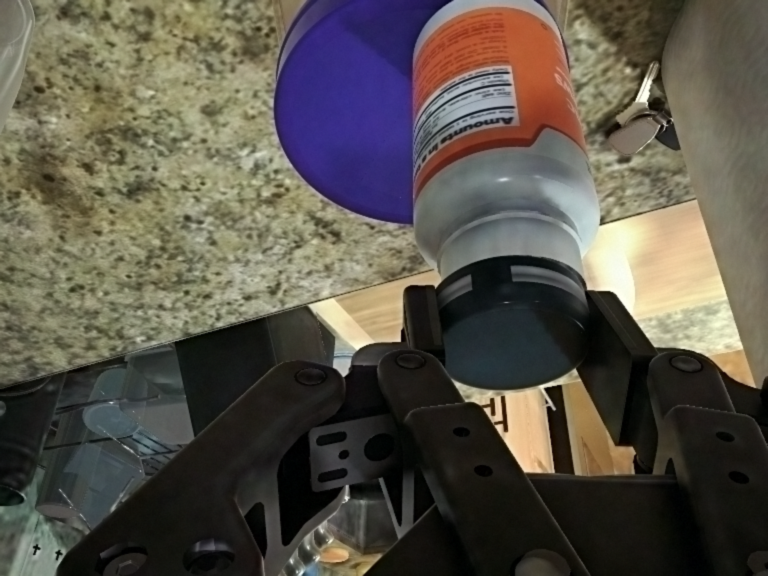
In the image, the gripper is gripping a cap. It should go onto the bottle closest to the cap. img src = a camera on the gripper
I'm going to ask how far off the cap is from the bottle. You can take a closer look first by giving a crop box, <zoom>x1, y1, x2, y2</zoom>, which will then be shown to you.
<zoom>320, 150, 610, 440</zoom>
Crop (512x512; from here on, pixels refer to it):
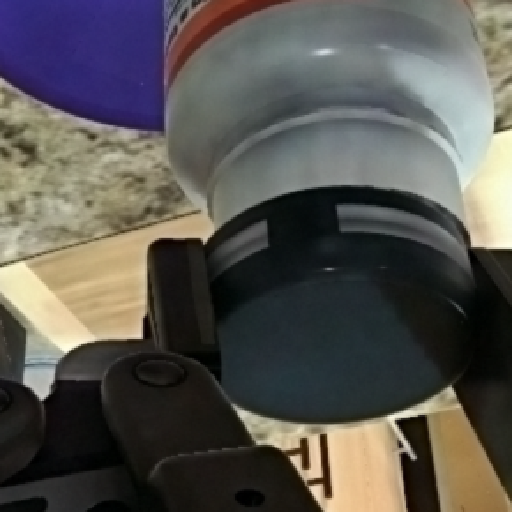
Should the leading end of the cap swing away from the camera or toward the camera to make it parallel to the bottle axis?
Toward
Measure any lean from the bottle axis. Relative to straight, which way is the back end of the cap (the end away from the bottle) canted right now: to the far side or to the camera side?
Camera side
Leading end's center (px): x=327, y=274
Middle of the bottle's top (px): x=341, y=265
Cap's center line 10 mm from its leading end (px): x=334, y=332
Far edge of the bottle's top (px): x=348, y=333
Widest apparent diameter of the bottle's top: 259 px
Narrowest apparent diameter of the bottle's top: 145 px
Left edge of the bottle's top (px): x=215, y=278
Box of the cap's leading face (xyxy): [190, 184, 465, 350]
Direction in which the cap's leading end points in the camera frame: [0.01, -0.78, 0.63]
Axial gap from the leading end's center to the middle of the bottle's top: 1.6 mm
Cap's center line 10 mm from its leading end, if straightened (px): x=333, y=334
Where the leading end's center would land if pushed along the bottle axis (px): x=326, y=265
